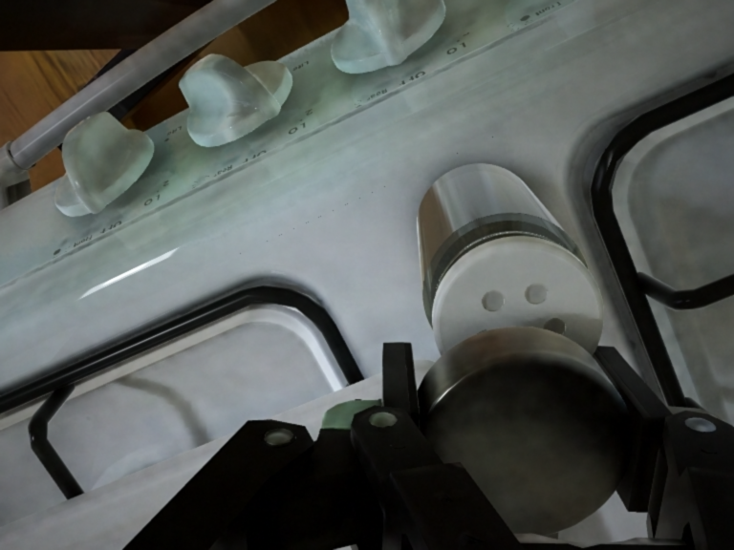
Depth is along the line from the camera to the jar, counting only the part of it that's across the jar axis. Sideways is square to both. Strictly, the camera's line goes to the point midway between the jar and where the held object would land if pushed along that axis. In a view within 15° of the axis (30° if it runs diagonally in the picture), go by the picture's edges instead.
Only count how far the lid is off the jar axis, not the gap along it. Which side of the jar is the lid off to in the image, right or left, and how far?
Left, 8 mm
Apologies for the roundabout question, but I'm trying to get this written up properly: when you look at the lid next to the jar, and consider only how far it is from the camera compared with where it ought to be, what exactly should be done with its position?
Move it closer to the camera
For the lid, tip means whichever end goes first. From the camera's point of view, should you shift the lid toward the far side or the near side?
The near side
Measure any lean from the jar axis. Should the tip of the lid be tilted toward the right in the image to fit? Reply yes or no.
yes
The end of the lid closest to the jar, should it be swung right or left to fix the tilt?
It should be swung right.
